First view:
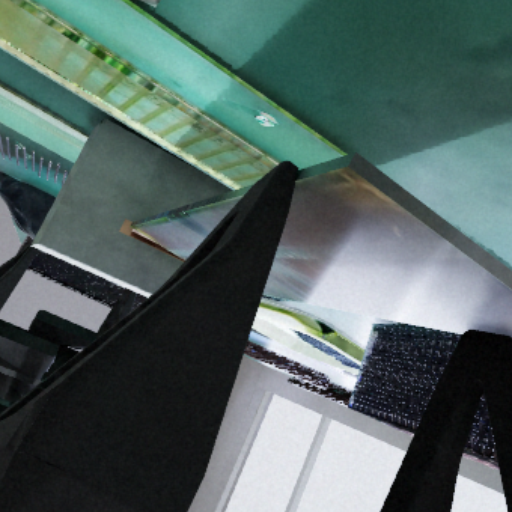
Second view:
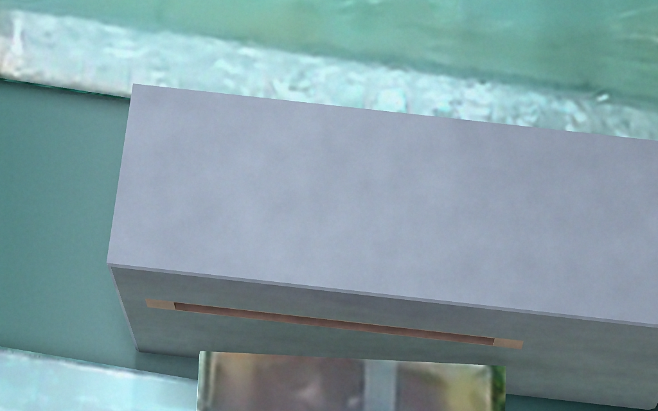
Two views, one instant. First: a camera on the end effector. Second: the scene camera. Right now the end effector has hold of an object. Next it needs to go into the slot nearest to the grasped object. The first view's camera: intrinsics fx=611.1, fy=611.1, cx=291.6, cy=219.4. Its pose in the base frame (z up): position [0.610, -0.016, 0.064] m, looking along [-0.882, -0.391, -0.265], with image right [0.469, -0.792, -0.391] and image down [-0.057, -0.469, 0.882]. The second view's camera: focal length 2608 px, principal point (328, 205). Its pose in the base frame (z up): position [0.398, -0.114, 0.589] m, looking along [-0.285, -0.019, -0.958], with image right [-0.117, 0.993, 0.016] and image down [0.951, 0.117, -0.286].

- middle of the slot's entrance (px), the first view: (187, 256)
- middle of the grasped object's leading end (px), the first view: (182, 256)
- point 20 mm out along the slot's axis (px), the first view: (198, 256)
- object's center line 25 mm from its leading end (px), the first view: (192, 256)
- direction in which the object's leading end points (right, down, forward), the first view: [-0.38, 0.05, 0.92]
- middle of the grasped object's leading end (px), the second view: (353, 357)
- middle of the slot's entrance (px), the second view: (333, 323)
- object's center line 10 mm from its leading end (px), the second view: (351, 400)
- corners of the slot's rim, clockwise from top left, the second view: (173, 302), (494, 338), (493, 345), (175, 309)
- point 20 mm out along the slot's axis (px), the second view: (323, 409)
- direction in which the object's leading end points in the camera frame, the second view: [0.04, -0.94, 0.34]
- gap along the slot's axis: 7.9 mm
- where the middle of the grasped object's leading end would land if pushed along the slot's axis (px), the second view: (357, 324)
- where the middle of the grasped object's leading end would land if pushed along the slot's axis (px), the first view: (178, 256)

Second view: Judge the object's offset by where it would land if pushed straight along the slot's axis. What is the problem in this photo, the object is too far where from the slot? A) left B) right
B

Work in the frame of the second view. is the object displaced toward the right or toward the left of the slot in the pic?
toward the right

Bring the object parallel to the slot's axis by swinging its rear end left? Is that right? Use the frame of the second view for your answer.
yes

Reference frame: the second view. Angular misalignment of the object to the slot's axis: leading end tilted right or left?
left

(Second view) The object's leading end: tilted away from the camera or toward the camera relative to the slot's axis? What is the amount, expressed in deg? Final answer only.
away, 3 degrees

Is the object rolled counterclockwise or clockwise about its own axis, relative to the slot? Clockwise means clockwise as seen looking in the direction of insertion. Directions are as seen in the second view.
clockwise

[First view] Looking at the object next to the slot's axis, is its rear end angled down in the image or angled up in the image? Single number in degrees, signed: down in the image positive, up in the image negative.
+1

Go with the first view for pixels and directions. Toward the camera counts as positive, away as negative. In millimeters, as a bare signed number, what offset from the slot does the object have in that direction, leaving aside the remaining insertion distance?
5.8

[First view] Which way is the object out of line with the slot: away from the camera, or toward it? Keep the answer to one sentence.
It is out of line toward the camera.
